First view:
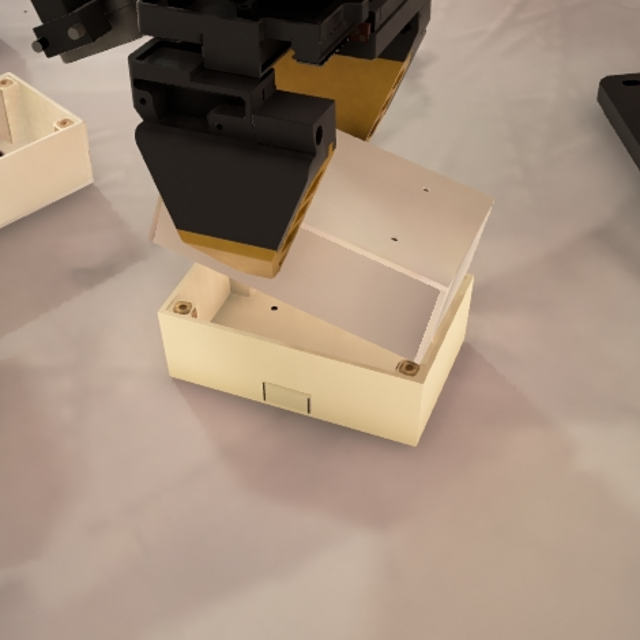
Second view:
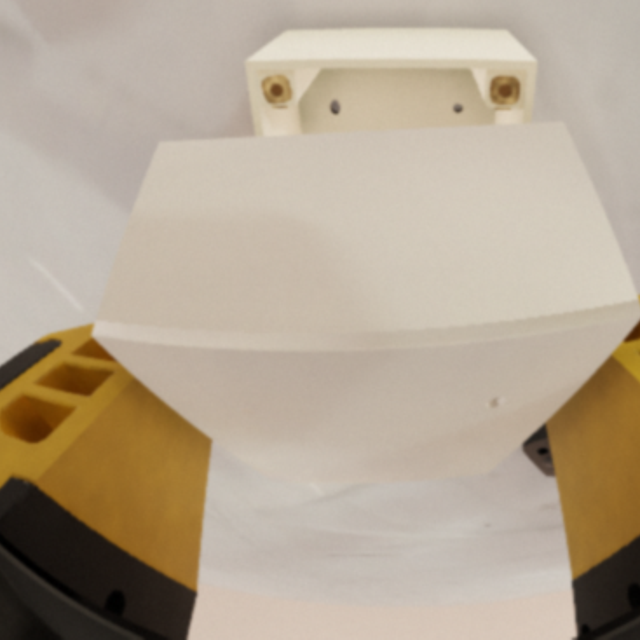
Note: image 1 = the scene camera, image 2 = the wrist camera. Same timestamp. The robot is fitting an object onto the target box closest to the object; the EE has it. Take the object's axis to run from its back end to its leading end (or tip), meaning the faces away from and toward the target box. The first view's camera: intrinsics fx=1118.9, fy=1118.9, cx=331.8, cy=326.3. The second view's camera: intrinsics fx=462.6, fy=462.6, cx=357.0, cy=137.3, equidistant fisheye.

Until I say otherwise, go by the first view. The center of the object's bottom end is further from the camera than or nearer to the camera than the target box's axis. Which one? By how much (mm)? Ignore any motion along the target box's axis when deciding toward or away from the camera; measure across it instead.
nearer, 3.1 mm

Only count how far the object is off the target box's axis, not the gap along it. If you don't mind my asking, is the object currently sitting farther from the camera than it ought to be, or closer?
closer

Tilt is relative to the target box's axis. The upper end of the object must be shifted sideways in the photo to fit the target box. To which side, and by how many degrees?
Left, 14.7°

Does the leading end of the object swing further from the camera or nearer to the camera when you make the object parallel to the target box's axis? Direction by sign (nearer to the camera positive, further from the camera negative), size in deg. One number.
-1.1

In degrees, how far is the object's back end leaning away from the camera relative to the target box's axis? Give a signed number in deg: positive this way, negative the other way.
1.1

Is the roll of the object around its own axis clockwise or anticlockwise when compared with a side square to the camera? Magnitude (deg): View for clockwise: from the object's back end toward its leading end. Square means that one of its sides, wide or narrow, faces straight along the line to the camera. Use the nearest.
clockwise, 11.4°
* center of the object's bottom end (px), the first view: x=315, y=255
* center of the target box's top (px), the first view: x=318, y=293
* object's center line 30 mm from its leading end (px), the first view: x=334, y=192
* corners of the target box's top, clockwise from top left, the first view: x=230, y=215, x=474, y=274, x=423, y=384, x=156, y=312
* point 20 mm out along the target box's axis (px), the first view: x=318, y=254
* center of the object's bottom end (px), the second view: x=371, y=308
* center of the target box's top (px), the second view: x=391, y=251
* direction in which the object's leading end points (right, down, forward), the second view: [-0.01, -0.64, 0.77]
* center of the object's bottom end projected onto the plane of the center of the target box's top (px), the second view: x=379, y=250
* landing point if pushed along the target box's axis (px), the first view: x=315, y=298
